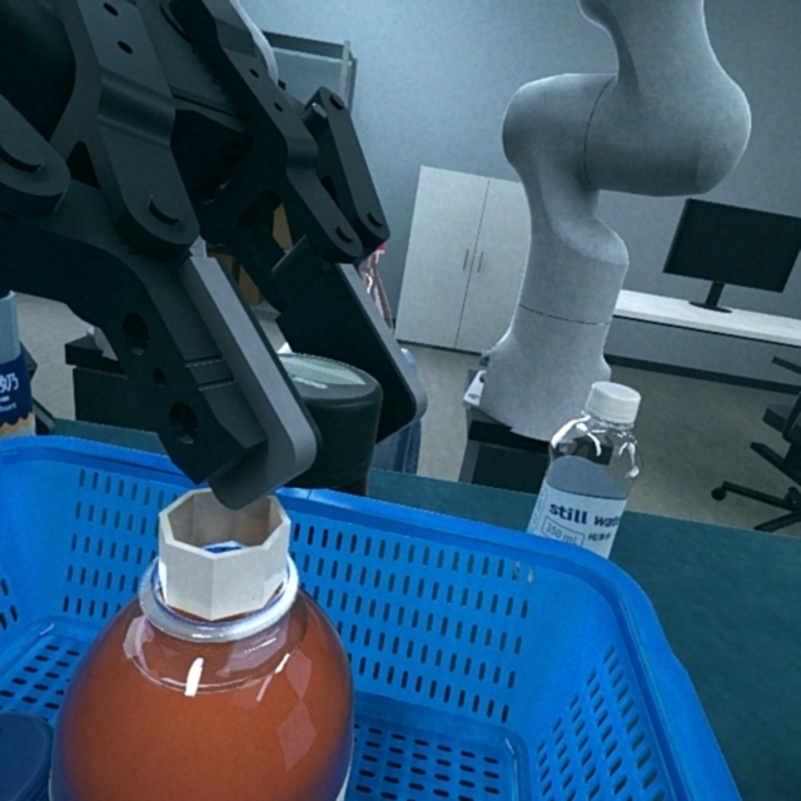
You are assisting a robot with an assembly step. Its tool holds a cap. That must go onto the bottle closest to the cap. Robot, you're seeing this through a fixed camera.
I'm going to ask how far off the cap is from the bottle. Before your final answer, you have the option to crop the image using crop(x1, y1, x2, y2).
crop(110, 300, 530, 720)
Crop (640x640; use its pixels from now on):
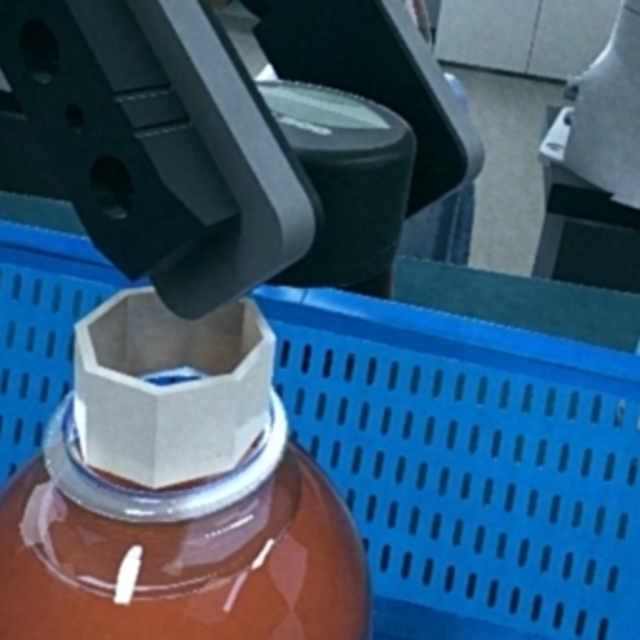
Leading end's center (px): (284, 232)
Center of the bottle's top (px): (178, 332)
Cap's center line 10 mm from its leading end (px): (295, 163)
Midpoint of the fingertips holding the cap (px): (329, 191)
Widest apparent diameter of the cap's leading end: 234 px
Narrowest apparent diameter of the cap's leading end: 101 px
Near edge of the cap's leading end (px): (287, 290)
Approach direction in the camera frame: [-0.16, 0.92, 0.36]
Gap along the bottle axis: 12.9 mm
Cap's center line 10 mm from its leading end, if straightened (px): (291, 164)
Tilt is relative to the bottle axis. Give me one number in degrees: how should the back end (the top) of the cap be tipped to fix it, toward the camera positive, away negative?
+2°
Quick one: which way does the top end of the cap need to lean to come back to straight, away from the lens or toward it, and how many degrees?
Toward the lens, 2°
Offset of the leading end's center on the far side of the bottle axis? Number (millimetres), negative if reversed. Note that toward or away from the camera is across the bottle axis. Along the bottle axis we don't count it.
4.7
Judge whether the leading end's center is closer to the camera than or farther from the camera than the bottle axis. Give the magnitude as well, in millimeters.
4.7 mm farther
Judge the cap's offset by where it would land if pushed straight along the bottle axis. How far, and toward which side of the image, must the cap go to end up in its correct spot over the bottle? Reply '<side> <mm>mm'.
left 12.6mm
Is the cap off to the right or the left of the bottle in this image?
The right
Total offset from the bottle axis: 13.5 mm
